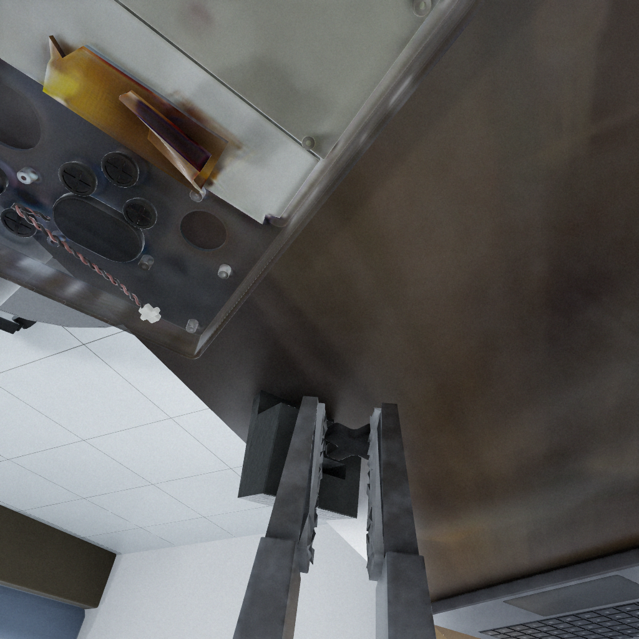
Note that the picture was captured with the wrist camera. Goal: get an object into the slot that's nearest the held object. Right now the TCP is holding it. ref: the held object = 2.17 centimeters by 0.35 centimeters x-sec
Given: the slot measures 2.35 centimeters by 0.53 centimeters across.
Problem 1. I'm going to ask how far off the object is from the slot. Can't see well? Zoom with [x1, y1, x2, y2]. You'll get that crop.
[240, 380, 390, 530]
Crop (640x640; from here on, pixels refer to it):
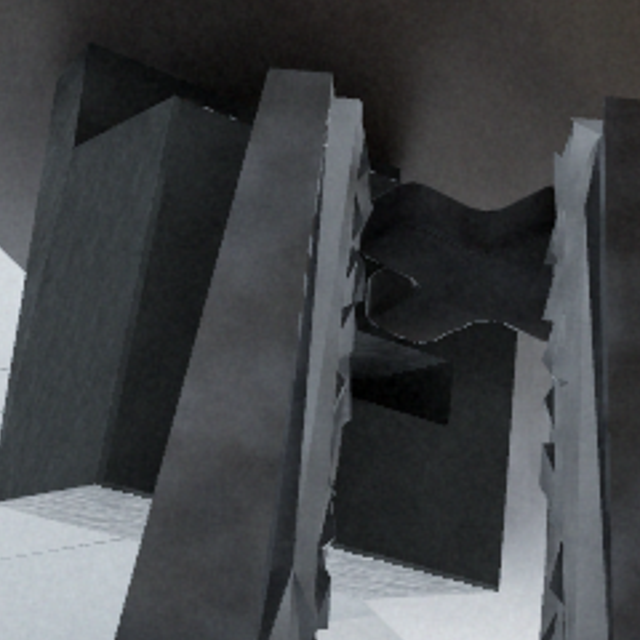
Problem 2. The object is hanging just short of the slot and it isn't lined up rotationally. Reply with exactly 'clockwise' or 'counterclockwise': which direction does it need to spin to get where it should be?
counterclockwise
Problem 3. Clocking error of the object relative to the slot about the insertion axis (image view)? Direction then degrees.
CW 3 deg
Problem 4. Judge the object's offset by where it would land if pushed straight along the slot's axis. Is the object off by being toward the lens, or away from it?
Toward the lens, 0.8 mm.
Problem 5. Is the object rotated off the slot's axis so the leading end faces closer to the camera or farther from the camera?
Closer
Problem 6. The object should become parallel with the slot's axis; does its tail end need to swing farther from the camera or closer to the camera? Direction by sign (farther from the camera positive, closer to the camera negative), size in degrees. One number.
-10
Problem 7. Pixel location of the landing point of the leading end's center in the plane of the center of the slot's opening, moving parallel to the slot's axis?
[324, 330]
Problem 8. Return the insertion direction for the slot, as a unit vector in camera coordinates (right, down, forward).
[-0.56, 0.41, 0.72]
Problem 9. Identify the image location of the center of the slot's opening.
[339, 358]
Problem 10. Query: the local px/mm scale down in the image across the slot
12.9
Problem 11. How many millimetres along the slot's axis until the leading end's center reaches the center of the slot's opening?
9.3 mm
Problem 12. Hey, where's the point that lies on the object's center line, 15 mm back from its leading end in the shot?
[527, 247]
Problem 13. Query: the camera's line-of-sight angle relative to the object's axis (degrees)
48 degrees
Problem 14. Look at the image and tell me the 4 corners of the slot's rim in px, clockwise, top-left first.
[224, 286], [454, 362], [448, 426], [213, 353]
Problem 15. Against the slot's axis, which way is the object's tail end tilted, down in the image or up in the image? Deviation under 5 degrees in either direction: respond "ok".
Up
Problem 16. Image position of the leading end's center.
[389, 313]
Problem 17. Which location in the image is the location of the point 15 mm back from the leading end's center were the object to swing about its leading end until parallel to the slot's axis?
[511, 280]
